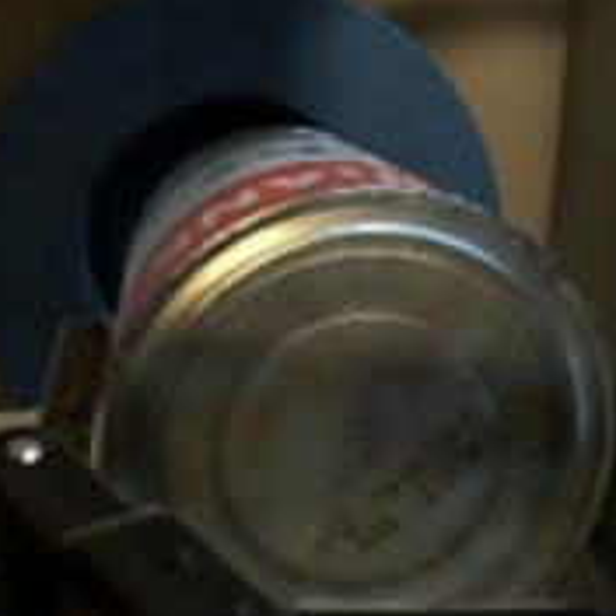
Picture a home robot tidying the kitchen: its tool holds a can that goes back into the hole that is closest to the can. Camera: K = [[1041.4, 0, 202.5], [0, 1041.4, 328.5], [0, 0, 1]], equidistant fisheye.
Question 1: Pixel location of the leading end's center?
(281, 285)
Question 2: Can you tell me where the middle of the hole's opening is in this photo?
(238, 254)
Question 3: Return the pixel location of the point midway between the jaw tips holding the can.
(332, 361)
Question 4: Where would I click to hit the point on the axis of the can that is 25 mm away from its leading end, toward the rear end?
(293, 310)
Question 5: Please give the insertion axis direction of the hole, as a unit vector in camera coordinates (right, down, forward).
[-0.06, -0.25, 0.97]
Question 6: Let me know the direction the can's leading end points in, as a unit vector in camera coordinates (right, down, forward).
[-0.03, -0.26, 0.97]
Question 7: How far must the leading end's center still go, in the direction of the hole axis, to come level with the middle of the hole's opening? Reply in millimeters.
Hard to tell from nearly end-on: about 0 to 16 mm. A look from the side would help.
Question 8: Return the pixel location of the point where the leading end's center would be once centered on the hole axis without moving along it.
(239, 256)
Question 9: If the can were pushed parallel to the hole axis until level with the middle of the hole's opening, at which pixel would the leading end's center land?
(279, 281)
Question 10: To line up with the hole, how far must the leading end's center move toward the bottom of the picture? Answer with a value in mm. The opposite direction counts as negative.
-6.9
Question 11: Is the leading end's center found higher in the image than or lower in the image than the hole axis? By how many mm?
6.9 mm lower
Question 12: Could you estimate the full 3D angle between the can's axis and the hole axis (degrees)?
2
